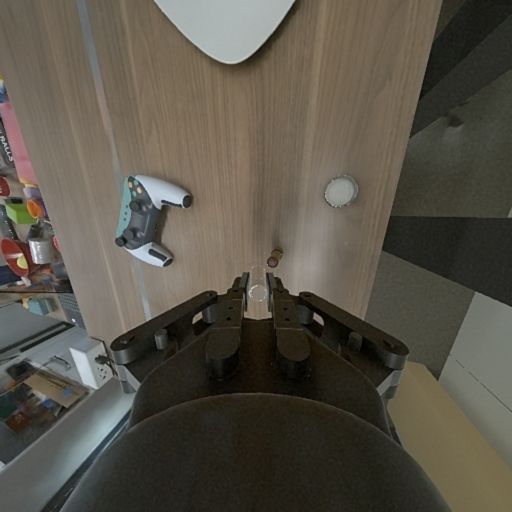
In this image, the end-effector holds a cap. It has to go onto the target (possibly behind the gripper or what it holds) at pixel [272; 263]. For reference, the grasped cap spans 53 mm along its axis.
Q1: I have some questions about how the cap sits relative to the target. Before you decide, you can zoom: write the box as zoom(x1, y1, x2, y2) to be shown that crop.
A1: zoom(220, 210, 320, 310)
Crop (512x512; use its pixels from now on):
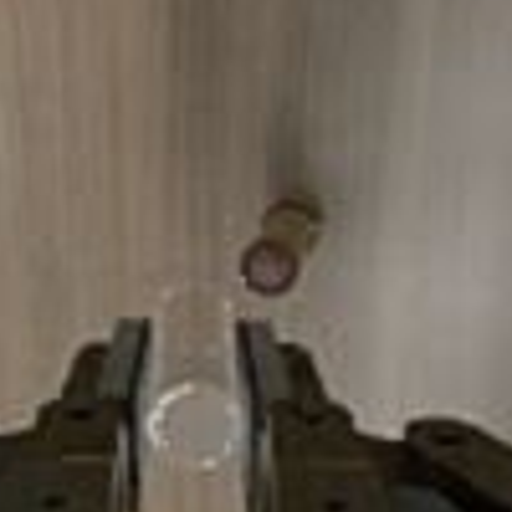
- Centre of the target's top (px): [266, 272]
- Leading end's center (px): [192, 316]
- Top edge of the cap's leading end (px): [192, 280]
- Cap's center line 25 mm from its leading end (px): [193, 360]
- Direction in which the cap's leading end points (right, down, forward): [0.01, -0.26, 0.96]
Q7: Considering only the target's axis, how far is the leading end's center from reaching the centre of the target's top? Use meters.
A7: Unclear from this far: roughly 0.0160 to 0.0370 m. A closer look would settle it.
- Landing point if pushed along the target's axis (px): [211, 290]
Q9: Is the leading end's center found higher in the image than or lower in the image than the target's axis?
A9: Lower
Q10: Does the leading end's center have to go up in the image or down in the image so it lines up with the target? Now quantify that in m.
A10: 0.0062 m up
